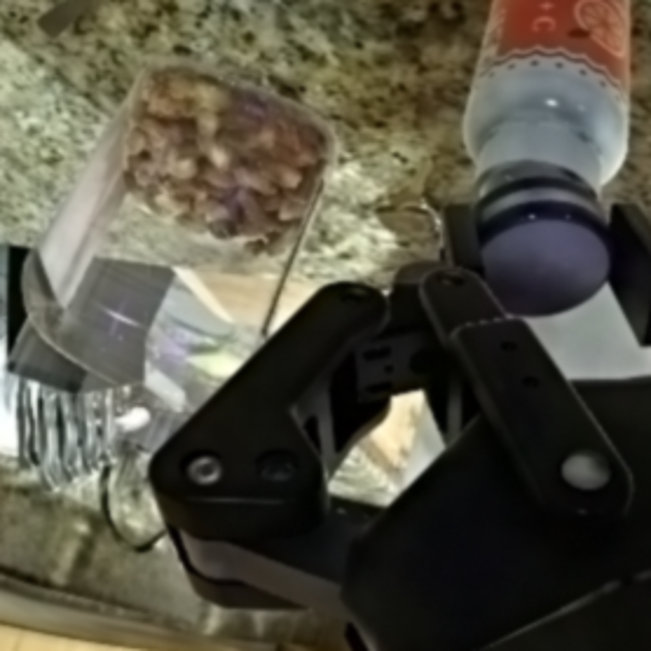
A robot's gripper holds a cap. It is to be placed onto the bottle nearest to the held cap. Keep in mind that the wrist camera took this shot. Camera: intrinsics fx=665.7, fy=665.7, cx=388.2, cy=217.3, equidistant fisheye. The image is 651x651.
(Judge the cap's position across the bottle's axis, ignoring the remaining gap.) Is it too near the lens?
No
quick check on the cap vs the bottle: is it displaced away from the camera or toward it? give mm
away from the camera, 2 mm
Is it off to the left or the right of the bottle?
right
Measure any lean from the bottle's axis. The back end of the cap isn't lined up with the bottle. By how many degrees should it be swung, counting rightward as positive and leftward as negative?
-13°
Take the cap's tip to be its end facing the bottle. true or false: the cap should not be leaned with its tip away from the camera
true
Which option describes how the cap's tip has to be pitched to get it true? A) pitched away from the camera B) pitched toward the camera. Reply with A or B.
B
